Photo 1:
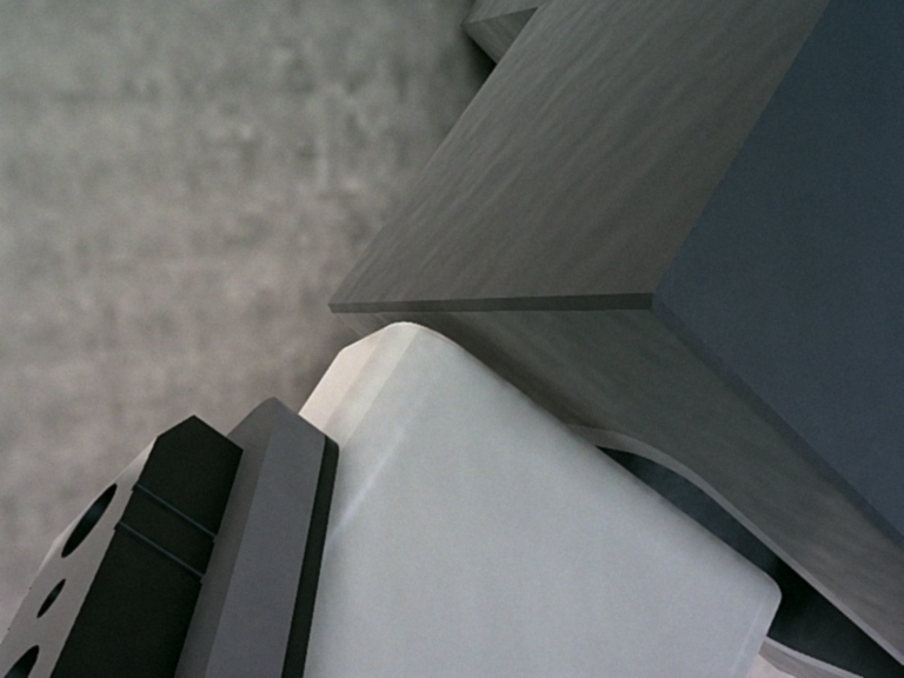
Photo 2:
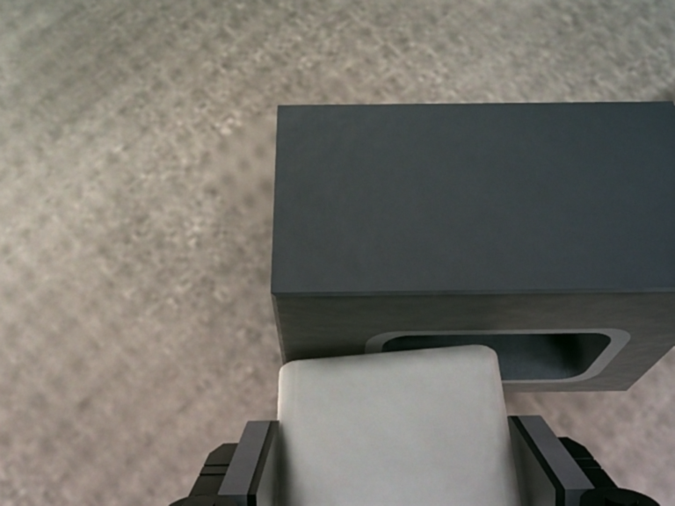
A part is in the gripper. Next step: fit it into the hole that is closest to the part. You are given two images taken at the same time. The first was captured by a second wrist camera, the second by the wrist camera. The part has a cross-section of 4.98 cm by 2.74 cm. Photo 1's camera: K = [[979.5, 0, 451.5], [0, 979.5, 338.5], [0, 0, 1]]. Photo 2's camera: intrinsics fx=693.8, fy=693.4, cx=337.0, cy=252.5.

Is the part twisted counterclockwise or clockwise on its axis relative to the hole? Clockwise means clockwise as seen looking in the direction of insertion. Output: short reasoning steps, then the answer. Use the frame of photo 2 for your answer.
Across its leading end, its midline runs from [287, 386] to [496, 368]
Matched to the hole, that would run from [285, 378] to [494, 376]
So it's rolled about 10° counterclockwise
So: Counterclockwise

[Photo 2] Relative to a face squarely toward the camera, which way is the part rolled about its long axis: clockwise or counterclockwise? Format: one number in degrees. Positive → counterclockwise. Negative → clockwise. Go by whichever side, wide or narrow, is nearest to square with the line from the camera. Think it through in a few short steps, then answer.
Across its leading end, its midline runs from [287, 386] to [496, 368]
Square to the camera, that would run from [286, 382] to [495, 372]
So it's rolled about 5° counterclockwise
So: 5

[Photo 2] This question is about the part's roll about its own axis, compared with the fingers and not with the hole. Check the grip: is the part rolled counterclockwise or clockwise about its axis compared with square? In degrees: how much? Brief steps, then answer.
Across its leading end, its midline runs from [287, 386] to [496, 368]
Square in the fingers, that would run from [285, 380] to [494, 374]
So it's rolled about 8° counterclockwise
So: 8 degrees counterclockwise

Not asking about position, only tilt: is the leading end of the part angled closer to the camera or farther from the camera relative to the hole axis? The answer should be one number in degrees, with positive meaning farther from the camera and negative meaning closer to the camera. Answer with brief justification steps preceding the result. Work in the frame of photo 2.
Leading end at [389, 377]
20 mm back along its center line: [394, 460]
If it were straight, that would be at [394, 462]
The difference has a component of 2.0 px closer to the camera
At about 1.17 px/mm, that's 2.0 / 1.17 = 1.7 mm
Its rear end leans asin(1.7 / 20) = 5° that way, so its leading end points farther from the camera
So: 5

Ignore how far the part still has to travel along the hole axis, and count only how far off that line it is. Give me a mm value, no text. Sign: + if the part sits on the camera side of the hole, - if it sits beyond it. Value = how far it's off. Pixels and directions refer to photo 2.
-1.0

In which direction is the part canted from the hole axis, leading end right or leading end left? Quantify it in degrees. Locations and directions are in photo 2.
0 degrees
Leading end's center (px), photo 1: [554, 468]
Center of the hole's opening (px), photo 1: [726, 567]
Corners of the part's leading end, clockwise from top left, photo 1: [331, 351], [414, 308], [808, 601], [652, 580]
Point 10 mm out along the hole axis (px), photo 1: [684, 646]
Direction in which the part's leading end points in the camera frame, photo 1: [0.50, -0.80, 0.34]
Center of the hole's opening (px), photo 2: [489, 359]
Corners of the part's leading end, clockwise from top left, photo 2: [274, 360], [497, 341], [495, 392], [299, 408]
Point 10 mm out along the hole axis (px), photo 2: [494, 400]
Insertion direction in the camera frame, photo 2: [-0.02, -0.86, 0.51]
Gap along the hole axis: 2.4 mm
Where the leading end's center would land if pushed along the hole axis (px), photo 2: [389, 368]
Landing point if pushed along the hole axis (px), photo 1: [565, 449]

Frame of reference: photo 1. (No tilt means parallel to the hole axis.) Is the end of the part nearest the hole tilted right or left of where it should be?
left
